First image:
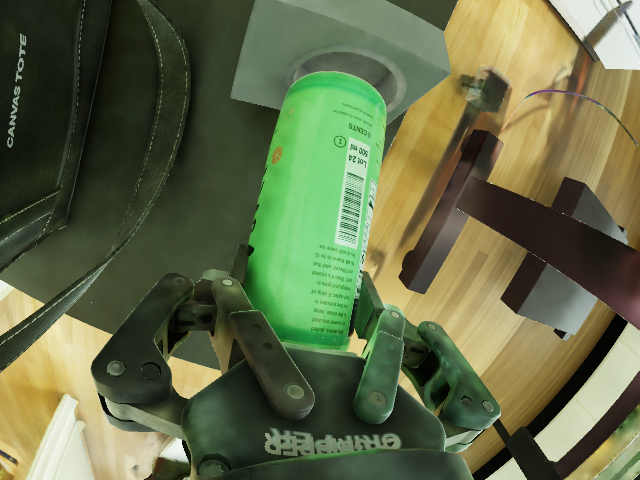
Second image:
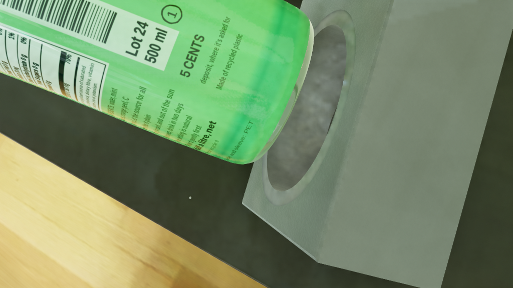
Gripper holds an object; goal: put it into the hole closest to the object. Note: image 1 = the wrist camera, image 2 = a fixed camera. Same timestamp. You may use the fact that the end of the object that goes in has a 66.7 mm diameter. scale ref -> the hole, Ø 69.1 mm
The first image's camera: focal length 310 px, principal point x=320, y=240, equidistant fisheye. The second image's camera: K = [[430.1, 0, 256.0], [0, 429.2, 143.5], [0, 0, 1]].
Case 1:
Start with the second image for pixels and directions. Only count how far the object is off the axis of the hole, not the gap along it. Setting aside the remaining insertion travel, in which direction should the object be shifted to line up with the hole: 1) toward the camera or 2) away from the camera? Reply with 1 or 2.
1
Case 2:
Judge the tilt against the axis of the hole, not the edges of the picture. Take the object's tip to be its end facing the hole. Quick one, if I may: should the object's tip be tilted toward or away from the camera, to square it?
Away
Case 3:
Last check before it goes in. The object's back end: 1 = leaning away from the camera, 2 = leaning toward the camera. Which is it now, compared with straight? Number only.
1
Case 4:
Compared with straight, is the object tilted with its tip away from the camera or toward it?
It's tilted with its tip toward the camera.
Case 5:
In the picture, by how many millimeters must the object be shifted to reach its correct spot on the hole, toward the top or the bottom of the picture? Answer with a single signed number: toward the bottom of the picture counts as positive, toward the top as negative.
+2.6 mm
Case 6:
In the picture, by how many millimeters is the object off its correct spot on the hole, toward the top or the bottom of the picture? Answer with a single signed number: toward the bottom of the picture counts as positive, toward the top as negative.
-2.6 mm
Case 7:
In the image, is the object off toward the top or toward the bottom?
Top
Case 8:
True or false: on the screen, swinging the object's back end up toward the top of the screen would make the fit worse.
True
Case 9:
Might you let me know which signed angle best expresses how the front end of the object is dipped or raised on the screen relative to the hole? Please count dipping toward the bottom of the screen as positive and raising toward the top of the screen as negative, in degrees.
+3.9°
